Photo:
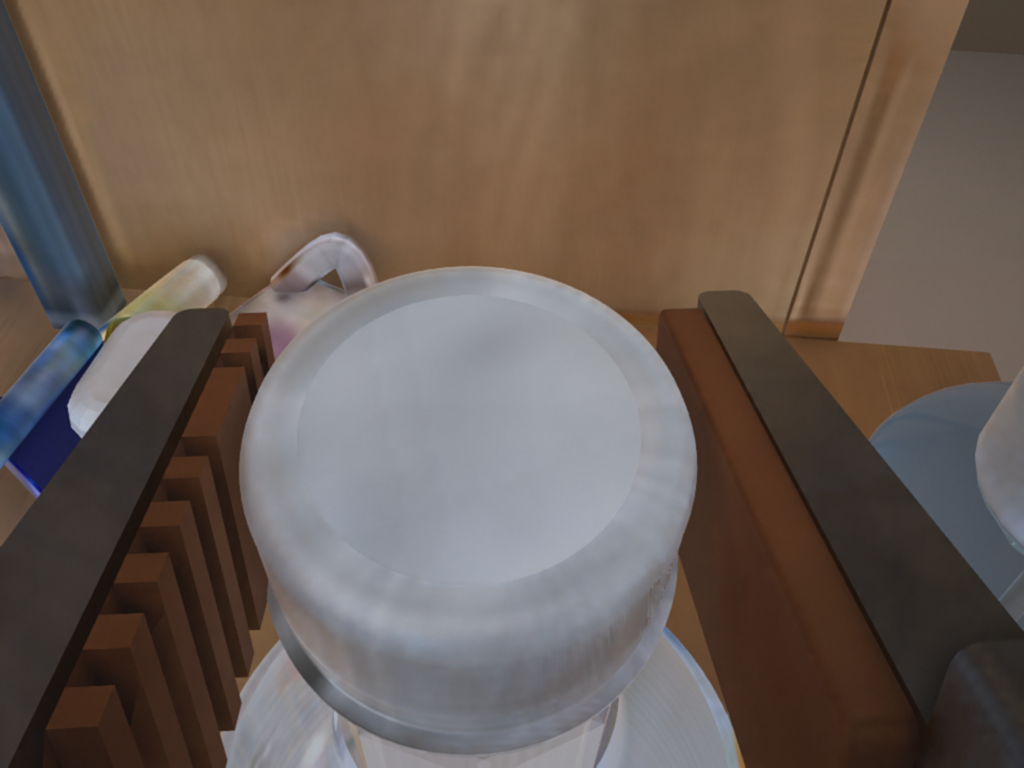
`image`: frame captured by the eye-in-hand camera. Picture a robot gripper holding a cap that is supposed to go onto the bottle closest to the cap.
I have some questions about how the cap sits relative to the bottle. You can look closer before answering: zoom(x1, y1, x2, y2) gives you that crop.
zoom(130, 178, 720, 768)
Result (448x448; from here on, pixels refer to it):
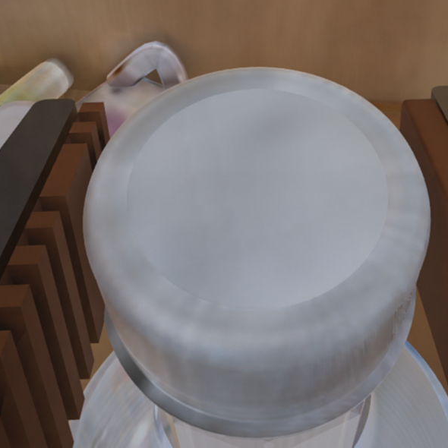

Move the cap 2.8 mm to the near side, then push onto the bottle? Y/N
No. Tilt the cap's top 7.2° to the far side, pivoting on its lower end. Then make that move, and guide it straight on.
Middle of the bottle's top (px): x=264, y=334
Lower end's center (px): x=260, y=279
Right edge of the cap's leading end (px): x=411, y=277
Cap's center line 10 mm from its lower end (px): x=259, y=230
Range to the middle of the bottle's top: 7.2 cm
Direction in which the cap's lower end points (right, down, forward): [-0.03, 0.58, 0.81]
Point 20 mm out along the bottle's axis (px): x=263, y=214
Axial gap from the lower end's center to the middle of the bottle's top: 5.9 mm
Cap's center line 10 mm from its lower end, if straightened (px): x=259, y=218
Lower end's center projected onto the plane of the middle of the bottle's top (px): x=260, y=310
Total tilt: 7.2°
